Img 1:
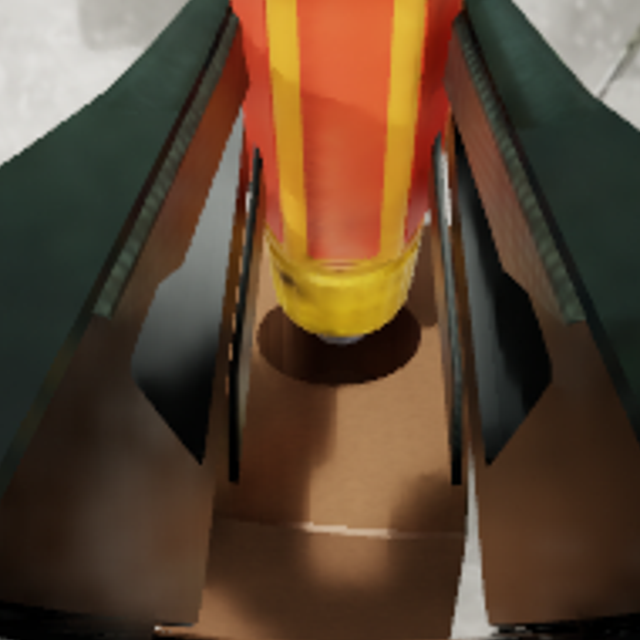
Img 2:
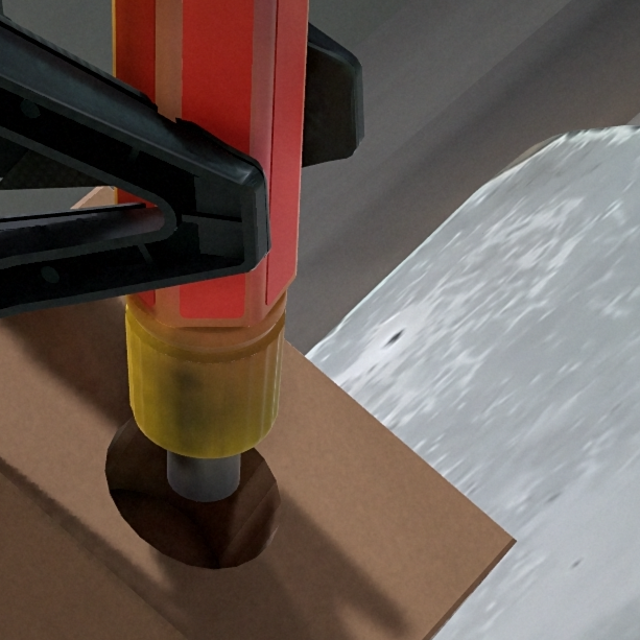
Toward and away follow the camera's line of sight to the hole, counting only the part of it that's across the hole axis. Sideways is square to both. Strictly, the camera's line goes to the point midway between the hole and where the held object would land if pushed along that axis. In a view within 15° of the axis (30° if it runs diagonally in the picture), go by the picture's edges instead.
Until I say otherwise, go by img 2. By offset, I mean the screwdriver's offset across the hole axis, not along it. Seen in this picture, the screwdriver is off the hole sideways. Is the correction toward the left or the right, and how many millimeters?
Toward the left, 0.6 mm

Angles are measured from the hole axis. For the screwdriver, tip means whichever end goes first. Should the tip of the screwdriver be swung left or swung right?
It should be swung left.
